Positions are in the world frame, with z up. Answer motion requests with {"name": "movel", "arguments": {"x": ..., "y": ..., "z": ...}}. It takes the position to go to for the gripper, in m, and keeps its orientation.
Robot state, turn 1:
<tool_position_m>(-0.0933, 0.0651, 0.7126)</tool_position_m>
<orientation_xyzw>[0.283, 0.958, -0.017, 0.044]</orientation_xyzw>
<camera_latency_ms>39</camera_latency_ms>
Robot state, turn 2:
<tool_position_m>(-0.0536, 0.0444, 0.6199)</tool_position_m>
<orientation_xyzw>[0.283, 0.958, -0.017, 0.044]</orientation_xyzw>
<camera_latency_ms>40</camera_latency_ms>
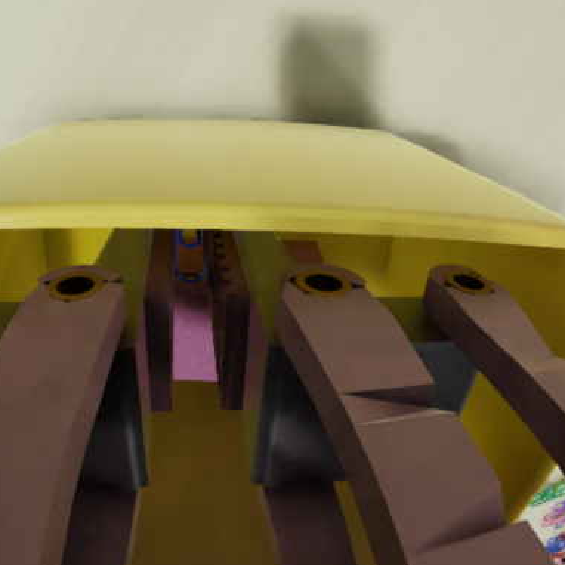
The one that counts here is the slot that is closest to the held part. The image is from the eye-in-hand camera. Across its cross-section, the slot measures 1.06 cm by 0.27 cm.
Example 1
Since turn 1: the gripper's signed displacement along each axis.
(0.0397, -0.0207, -0.0927)

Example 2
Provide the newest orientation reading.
[0.283, 0.958, -0.017, 0.044]
